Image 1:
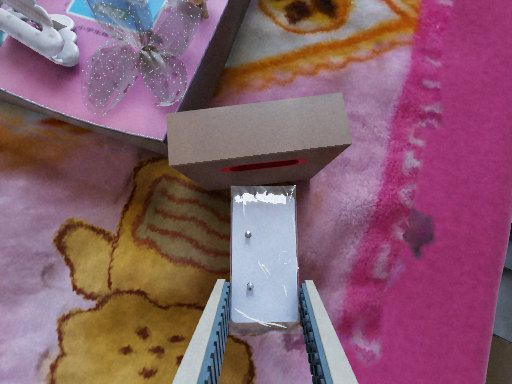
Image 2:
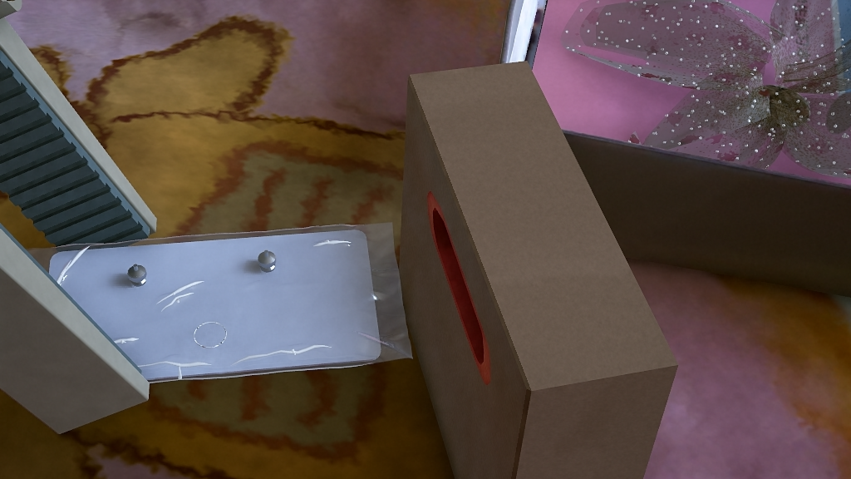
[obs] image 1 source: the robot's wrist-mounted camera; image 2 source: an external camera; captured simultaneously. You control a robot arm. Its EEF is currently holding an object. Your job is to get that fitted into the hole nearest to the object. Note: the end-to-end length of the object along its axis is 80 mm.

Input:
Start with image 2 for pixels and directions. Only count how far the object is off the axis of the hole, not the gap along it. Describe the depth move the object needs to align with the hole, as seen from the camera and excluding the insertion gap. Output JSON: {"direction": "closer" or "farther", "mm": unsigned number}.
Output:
{"direction": "closer", "mm": 2.7}
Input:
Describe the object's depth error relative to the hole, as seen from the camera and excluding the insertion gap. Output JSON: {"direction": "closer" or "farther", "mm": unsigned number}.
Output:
{"direction": "farther", "mm": 2.7}
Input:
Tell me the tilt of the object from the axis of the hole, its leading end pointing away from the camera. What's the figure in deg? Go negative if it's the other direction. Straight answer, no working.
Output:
-5
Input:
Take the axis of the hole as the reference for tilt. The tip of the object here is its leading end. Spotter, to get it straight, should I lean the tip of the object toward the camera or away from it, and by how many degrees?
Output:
Away from the camera, 5°
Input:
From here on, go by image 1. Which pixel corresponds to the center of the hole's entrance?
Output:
[264, 165]
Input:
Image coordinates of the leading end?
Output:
[263, 185]
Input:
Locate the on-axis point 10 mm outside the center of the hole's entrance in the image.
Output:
[266, 182]
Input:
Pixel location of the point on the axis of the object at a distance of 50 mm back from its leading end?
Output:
[263, 274]
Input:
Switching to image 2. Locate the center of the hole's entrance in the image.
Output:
[457, 281]
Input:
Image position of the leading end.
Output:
[402, 287]
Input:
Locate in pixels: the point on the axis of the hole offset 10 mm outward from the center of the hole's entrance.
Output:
[411, 288]
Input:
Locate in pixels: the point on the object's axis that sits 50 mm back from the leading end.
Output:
[163, 305]
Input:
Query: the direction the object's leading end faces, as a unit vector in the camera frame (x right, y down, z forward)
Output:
[0.99, -0.07, 0.11]
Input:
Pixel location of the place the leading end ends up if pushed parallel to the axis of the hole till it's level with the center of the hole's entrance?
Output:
[453, 279]
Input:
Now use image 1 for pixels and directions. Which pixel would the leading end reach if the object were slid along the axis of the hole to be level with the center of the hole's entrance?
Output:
[260, 166]
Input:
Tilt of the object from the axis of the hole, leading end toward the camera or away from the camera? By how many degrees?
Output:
Toward, 1°
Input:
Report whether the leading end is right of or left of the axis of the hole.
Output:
Left
